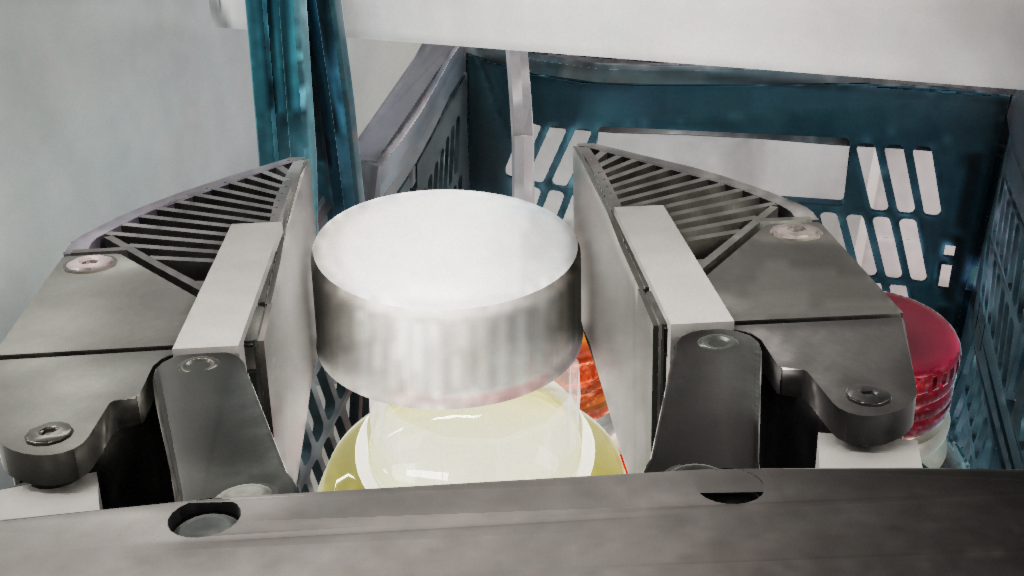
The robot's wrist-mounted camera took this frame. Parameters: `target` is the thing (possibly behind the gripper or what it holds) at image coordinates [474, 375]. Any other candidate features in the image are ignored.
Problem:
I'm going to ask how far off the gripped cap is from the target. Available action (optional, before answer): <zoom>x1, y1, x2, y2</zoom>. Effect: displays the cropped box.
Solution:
<zoom>120, 46, 650, 576</zoom>
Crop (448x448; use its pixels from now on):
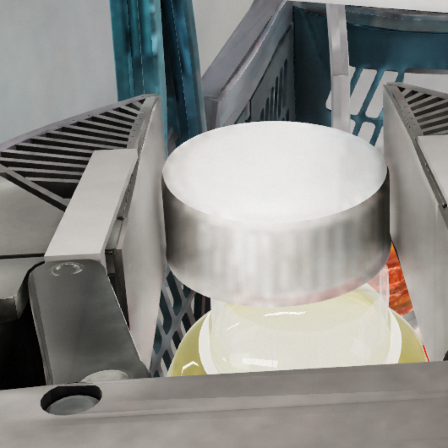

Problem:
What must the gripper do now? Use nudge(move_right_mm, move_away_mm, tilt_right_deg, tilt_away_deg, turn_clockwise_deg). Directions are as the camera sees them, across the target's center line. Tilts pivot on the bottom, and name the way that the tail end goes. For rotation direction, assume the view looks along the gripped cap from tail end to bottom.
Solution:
nudge(3.7, 5.8, 0, -6, 0)
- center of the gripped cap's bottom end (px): (278, 245)
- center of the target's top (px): (299, 278)
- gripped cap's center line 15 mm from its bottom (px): (276, 169)
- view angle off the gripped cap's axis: 60°
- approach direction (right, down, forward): [-0.01, 0.83, 0.55]
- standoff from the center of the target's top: 12 mm
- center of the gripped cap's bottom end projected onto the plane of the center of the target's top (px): (279, 297)
